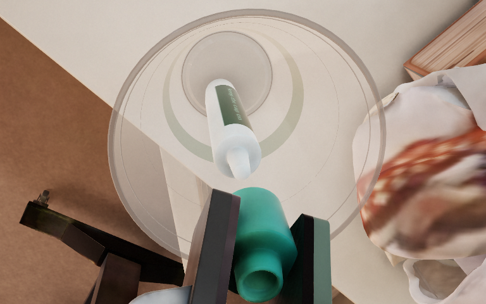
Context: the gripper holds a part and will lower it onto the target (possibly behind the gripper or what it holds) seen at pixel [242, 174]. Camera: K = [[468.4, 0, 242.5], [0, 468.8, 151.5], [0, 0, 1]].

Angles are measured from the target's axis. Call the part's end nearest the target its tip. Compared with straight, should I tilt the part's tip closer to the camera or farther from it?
Farther from the camera.
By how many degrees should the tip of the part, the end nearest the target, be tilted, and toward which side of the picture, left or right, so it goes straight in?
3° to the left
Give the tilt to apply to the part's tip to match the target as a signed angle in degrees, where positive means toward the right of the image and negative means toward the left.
-3°
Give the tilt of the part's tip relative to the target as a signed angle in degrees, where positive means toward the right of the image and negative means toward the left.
+3°
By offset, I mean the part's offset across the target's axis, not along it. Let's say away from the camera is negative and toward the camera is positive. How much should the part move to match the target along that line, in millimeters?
-3.7 mm
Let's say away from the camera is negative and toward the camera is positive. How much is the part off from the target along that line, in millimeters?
+3.7 mm
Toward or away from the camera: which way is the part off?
Toward the camera
